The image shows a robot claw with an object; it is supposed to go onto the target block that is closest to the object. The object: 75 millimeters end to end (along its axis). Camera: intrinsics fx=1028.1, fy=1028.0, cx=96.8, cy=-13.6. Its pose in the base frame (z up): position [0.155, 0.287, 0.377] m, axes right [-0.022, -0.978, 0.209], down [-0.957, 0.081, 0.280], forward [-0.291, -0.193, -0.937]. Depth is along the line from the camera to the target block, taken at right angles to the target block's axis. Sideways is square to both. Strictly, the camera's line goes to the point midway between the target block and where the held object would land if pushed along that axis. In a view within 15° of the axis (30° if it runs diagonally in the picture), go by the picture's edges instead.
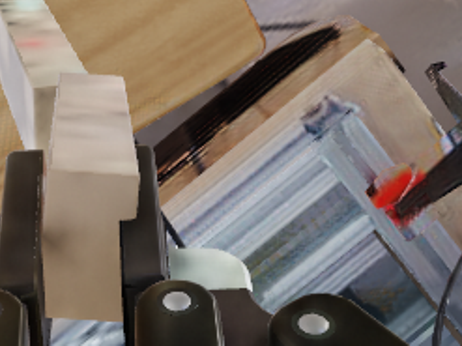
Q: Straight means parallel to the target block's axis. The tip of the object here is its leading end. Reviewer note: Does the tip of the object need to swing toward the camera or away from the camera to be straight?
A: The tip needs to swing 13° toward the camera.

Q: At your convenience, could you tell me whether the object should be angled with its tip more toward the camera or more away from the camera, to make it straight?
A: Toward

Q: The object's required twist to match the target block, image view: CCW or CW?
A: CCW

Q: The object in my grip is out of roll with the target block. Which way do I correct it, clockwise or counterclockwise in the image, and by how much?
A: Counterclockwise, by 7°.

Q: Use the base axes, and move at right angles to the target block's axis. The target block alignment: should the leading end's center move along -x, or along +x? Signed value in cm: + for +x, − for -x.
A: -0.59

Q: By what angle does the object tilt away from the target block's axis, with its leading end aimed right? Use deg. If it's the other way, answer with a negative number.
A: 6

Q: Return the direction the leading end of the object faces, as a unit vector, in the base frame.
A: [-0.18, -0.18, -0.97]

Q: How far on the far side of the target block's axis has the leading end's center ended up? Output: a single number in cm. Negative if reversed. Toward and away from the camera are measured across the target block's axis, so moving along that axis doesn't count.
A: -0.42

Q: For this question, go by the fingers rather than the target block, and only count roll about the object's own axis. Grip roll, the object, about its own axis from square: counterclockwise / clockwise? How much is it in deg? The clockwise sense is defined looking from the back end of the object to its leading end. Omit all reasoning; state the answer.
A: 7° clockwise

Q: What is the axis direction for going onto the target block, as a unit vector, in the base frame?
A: [0.00, 0.00, -1.00]

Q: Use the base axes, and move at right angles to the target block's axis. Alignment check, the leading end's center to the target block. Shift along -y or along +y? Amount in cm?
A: 0.37 cm +y
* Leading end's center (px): (87, 126)
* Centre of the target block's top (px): (64, 132)
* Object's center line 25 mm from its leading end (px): (88, 156)
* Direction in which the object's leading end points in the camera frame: [-0.02, -0.12, 0.99]
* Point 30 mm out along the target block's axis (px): (89, 189)
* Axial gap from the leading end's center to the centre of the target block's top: 1.03 cm
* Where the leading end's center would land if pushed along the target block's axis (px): (78, 108)
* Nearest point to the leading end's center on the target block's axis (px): (72, 150)
